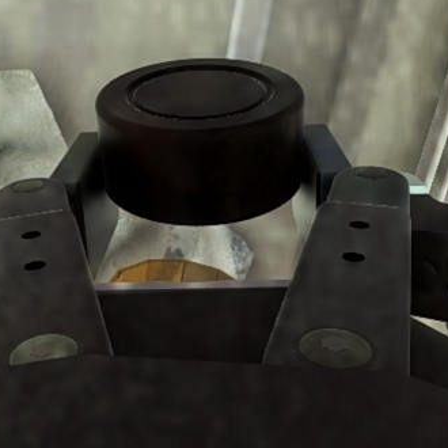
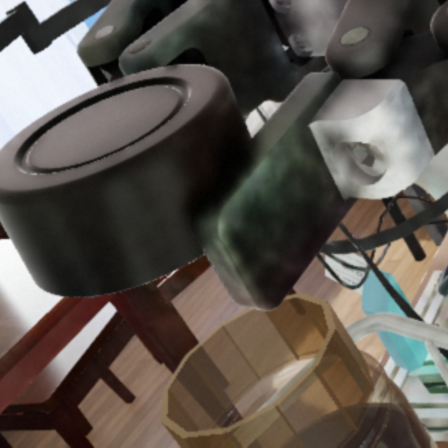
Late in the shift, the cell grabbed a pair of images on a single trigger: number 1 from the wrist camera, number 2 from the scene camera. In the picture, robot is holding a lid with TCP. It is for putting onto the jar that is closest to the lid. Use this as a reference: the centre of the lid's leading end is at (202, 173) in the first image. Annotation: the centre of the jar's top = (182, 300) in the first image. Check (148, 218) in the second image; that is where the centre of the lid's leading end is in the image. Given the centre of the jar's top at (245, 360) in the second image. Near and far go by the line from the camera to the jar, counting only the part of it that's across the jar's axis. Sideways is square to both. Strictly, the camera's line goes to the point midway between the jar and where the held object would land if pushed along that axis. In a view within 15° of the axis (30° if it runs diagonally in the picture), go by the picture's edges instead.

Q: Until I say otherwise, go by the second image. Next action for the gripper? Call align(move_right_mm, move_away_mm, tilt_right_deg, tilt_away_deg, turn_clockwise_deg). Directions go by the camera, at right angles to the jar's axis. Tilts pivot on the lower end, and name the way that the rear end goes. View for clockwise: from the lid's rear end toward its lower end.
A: align(0.0, 0.0, -8, 7, 0)
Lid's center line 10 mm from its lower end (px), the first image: (201, 131)
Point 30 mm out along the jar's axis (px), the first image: (200, 190)
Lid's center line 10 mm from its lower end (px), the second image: (125, 171)
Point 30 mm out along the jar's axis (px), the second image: (161, 237)
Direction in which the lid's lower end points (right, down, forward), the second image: [0.33, 0.83, 0.46]
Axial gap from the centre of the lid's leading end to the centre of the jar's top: 34 mm
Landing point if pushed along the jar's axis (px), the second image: (246, 360)
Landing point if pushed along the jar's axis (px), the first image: (181, 300)
